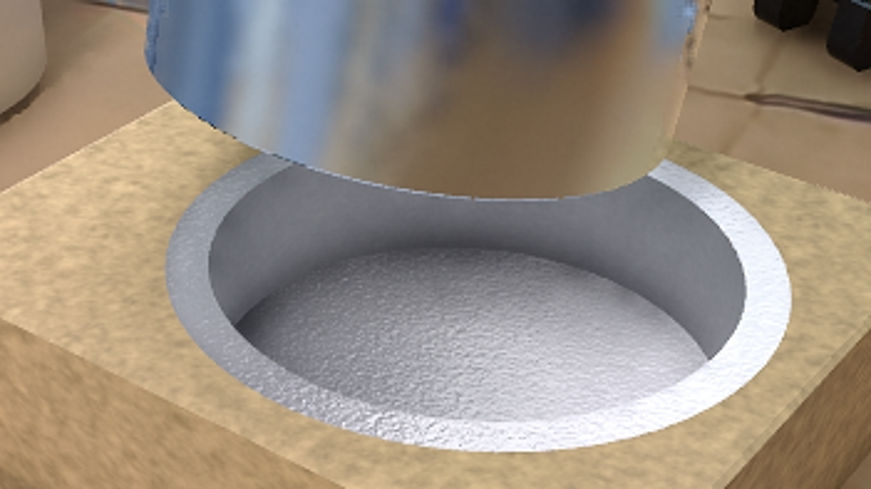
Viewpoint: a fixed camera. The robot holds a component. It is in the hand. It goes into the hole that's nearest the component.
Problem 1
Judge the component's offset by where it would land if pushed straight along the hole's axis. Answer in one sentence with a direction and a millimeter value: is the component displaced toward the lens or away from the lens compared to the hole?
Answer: It is displaced 14 mm away from the lens.
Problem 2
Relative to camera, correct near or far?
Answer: Near
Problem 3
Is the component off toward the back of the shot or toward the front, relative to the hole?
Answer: Toward the back
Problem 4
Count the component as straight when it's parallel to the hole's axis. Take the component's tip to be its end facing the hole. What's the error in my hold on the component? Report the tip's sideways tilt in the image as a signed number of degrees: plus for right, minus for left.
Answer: -8°
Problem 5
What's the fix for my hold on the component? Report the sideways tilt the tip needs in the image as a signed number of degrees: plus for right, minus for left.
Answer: 8°
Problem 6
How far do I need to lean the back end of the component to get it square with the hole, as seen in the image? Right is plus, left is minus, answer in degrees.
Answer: -8°
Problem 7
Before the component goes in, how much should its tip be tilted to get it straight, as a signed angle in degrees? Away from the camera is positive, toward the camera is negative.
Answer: +6°
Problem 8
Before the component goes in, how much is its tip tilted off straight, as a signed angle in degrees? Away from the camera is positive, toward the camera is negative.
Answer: -6°
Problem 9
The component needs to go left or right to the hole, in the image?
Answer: Right
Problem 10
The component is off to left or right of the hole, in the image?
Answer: Left
